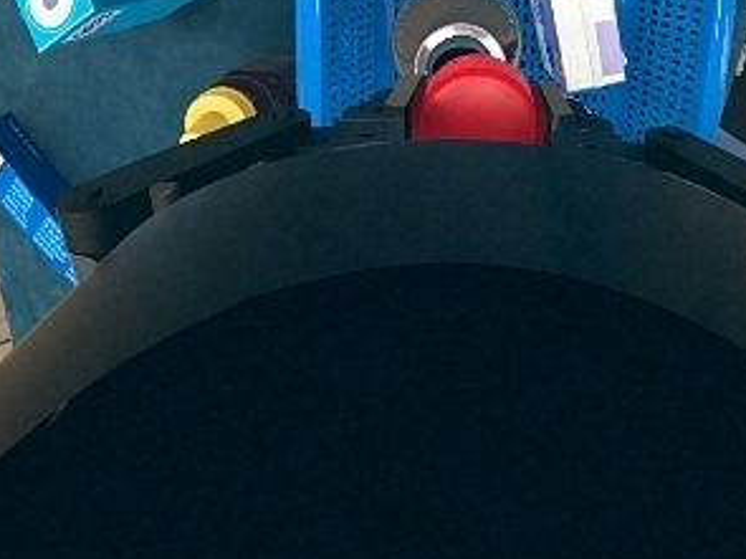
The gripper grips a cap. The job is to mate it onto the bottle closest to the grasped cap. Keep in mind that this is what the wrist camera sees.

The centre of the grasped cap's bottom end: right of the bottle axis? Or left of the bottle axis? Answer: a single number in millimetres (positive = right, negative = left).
3.7
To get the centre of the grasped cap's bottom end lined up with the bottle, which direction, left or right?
left
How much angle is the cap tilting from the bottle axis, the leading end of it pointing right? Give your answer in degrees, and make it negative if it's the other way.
3.2
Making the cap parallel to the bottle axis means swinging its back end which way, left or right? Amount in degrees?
right, 3.2°
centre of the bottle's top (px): (461, 79)
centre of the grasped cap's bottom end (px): (478, 108)
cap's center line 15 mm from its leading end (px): (478, 125)
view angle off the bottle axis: 12.0°
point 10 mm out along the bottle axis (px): (462, 85)
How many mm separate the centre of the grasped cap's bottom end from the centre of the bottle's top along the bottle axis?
Hard to tell from nearly end-on: about 18 to 37 mm. A look from the side would help.
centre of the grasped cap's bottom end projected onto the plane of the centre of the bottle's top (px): (472, 83)
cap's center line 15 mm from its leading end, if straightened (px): (481, 124)
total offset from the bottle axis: 4.0 mm
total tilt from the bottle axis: 3.5°
